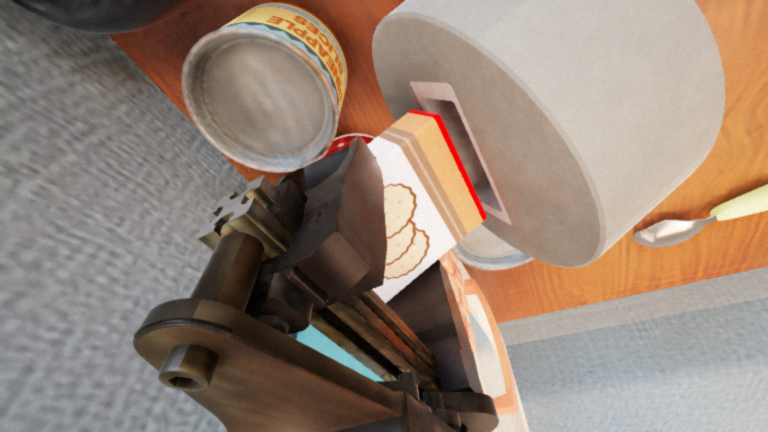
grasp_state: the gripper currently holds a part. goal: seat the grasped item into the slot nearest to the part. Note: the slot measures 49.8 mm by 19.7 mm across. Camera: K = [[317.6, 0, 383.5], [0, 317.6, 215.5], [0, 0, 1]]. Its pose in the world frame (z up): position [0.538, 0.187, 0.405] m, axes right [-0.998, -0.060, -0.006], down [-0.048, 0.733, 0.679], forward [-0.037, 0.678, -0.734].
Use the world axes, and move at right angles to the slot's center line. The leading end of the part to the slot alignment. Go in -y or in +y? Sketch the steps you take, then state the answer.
Move down in the image ≈ 0.8 mm, along [-0.68, 0.50, 0.53]
Move away from the camera ≈ -5.8 mm, along [-0.02, 0.71, -0.70]
y: 0.8 × 0.5 + -5.8 × 0.71 = -3.7 mm
So: -y

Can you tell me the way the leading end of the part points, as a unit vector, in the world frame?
[-0.74, -0.46, -0.48]

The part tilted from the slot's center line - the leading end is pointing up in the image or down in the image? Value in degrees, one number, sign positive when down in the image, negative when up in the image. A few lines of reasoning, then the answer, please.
Leading end at (452, 165)
20 mm back along its center line: (410, 199)
If it were straight, that would be at (411, 200)
The difference has a component of 1.2 px up in the image
At about 2.76 px/mm, that's 1.2 / 2.76 = 0.4 mm
Its back end leans asin(0.4 / 20) = 1° that way, so its leading end points down in the image
So: +1

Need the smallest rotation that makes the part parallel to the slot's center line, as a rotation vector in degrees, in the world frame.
[-1, 0, 1]

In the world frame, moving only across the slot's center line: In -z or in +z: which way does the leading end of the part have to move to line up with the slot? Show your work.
Move down in the image ≈ 0.8 mm, along [-0.68, 0.50, 0.53]
Move away from the camera ≈ -5.8 mm, along [-0.02, 0.71, -0.70]
z: 0.8 × 0.53 + -5.8 × -0.7 = 4.5 mm
So: +z

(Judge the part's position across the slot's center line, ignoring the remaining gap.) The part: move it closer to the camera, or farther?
Closer

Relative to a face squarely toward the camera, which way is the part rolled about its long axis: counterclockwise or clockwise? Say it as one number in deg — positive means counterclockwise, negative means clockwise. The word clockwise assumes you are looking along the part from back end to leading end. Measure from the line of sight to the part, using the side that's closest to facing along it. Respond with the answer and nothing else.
-36
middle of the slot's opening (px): (464, 158)
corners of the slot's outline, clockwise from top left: (418, 94), (453, 102), (504, 215), (470, 195)
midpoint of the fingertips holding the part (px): (380, 228)
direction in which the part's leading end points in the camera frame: [0.77, -0.63, 0.07]
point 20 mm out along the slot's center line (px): (420, 195)
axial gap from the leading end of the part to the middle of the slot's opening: 2.8 mm
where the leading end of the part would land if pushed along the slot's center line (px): (458, 160)
